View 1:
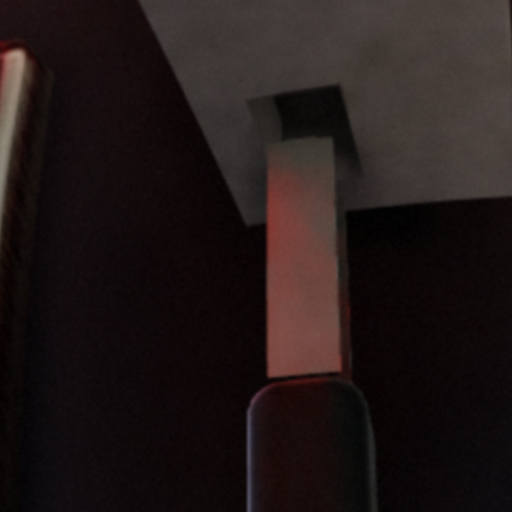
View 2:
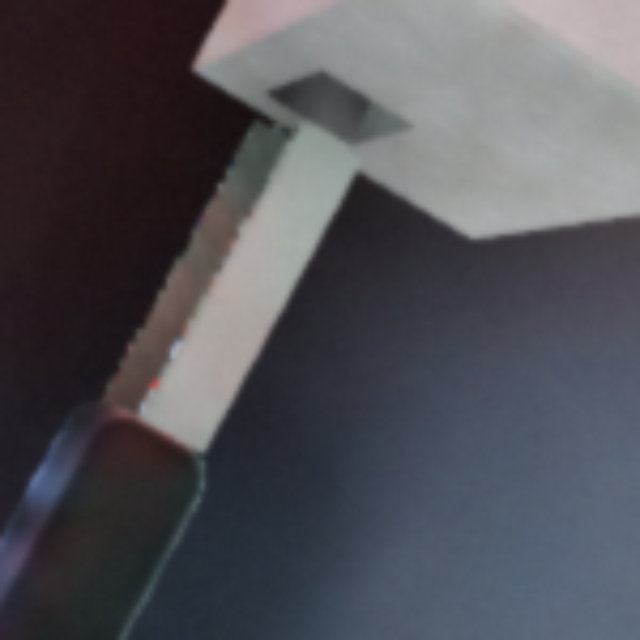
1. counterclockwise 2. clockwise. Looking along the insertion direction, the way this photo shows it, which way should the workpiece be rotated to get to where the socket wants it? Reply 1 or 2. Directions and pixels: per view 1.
1
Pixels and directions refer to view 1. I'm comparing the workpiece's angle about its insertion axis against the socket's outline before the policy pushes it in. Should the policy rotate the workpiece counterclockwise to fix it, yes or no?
Yes.
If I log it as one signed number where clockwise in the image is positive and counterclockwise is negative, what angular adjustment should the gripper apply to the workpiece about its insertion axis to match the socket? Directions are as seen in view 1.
-4°
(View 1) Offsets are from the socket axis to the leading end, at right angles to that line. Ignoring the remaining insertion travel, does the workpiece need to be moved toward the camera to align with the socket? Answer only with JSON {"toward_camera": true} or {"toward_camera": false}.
{"toward_camera": true}
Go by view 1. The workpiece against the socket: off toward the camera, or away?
away
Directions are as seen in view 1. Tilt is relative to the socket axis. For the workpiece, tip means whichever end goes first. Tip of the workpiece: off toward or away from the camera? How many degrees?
Toward, 6°
